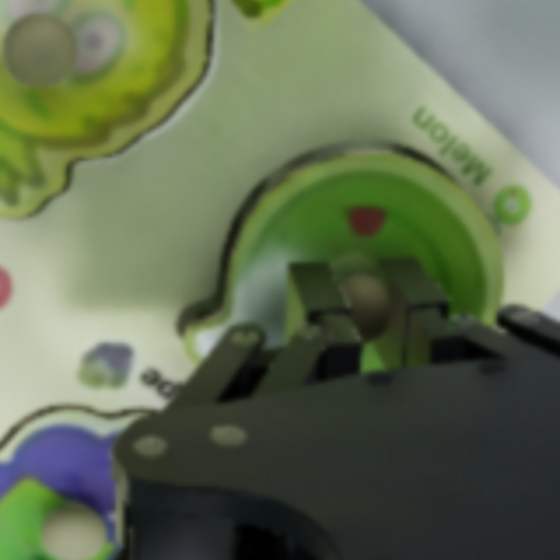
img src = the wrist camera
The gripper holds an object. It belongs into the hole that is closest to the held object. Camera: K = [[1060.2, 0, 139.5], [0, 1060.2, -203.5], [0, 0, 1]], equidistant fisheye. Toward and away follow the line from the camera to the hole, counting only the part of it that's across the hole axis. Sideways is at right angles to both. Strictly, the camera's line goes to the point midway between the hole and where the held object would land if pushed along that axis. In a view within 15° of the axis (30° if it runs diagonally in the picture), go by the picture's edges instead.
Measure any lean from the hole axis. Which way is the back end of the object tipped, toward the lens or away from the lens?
Toward the lens
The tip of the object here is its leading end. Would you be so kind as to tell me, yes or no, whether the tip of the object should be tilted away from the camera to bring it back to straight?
No
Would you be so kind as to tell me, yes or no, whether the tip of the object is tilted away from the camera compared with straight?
Yes
